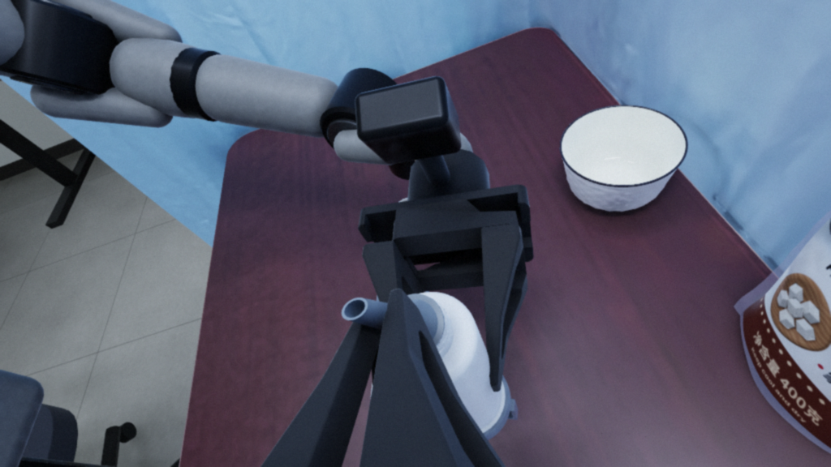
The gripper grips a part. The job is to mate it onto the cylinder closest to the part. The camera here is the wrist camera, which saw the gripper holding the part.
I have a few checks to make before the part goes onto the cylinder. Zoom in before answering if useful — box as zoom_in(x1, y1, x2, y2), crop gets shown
zoom_in(300, 190, 570, 460)
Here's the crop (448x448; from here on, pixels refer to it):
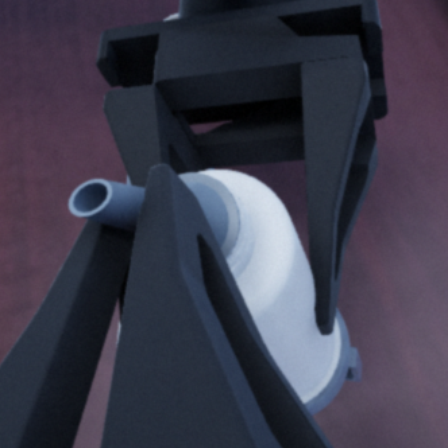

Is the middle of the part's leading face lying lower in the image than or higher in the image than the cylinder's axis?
lower

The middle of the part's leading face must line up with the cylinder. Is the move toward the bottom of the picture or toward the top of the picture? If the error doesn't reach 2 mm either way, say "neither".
up

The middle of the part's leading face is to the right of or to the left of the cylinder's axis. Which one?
right

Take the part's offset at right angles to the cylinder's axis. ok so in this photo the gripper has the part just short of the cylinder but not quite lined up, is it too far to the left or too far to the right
too far to the right

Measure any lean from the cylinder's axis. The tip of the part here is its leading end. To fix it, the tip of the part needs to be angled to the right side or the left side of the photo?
It needs to be angled to the left side.

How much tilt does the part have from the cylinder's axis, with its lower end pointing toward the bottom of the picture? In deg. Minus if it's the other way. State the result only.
-16.3

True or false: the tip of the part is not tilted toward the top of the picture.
False
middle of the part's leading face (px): [191, 223]
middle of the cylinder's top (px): [192, 221]
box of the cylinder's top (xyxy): [142, 174, 244, 274]
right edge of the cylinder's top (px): [244, 216]
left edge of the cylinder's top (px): [142, 227]
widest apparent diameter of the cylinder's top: 106 px
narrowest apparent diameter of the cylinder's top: 94 px
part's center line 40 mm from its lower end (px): [111, 202]
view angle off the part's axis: 20.9°
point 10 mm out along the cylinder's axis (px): [180, 204]
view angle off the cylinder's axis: 27.2°
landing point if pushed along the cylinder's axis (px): [199, 234]
